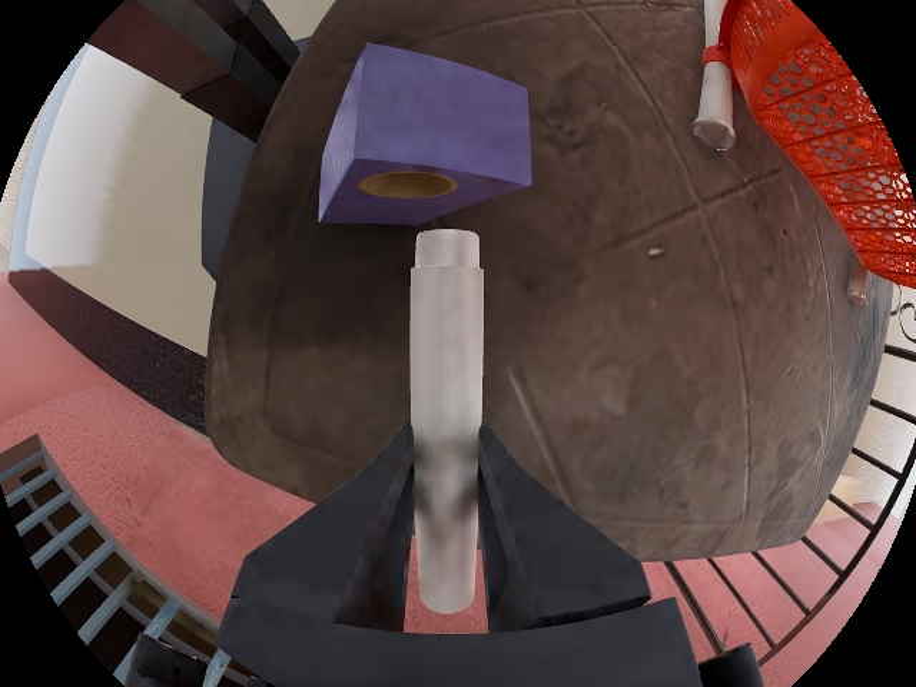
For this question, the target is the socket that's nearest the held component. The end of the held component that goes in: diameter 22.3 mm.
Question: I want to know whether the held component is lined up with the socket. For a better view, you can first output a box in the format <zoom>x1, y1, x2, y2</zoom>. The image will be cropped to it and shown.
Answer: <zoom>240, 130, 670, 560</zoom>
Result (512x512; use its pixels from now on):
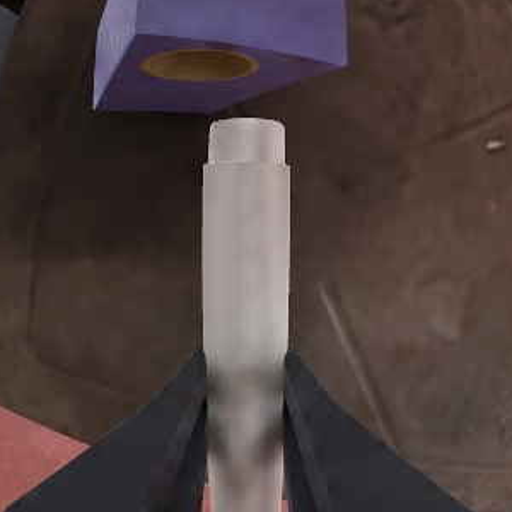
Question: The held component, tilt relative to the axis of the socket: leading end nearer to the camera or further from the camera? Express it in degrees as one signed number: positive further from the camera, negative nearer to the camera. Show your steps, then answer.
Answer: If it were straight, the held component would be seen about 82° from end-on
It's seen about 80° from end-on
Its back end leans 82 - 80 = 2° nearer to the camera, so its leading end points further from the camera
Final answer: 2
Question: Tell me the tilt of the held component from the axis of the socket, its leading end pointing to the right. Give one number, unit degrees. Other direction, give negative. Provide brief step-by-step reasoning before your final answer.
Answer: Leading end at [247, 124]
50 mm back along its center line: [245, 316]
If it were straight, that would be at [246, 313]
The difference has a component of 1.7 px to the left
At about 3.71 px/mm, that's 1.7 / 3.71 = 0.5 mm
Its back end leans asin(0.5 / 50) = 1° that way, so its leading end points to the right
Final answer: 1
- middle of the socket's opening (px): [199, 67]
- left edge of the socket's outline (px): [145, 69]
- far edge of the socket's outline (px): [202, 79]
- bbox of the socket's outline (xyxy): [145, 50, 253, 79]
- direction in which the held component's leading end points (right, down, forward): [0.01, -0.99, -0.15]
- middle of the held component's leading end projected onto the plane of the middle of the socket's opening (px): [247, 66]
